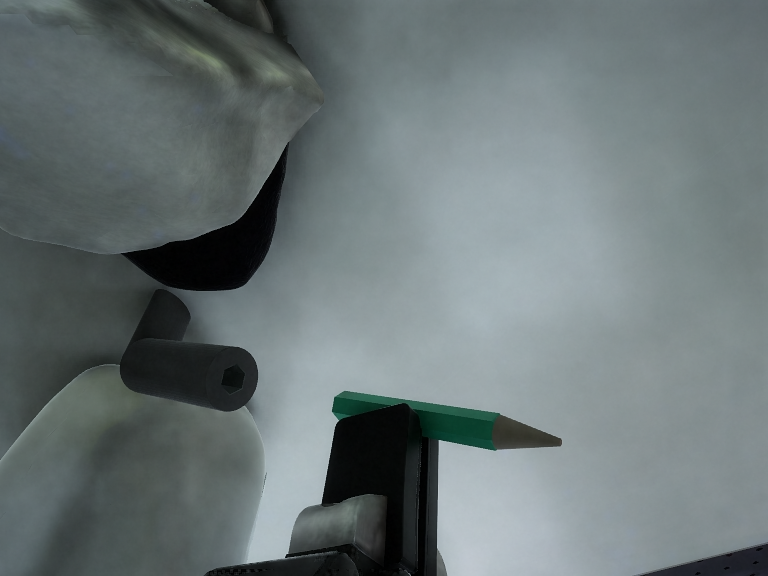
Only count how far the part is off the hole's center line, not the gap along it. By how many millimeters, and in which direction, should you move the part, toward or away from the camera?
11.0 mm toward the camera
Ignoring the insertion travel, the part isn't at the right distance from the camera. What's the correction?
Bring it closer to the camera.
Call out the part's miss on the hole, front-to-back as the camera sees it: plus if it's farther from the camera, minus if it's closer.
+11.0 mm
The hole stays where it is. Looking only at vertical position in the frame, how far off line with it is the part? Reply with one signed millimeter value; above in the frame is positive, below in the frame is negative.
-2.4 mm
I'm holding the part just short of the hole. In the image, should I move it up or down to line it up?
up
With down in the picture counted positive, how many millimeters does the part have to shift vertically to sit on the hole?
-2.4 mm
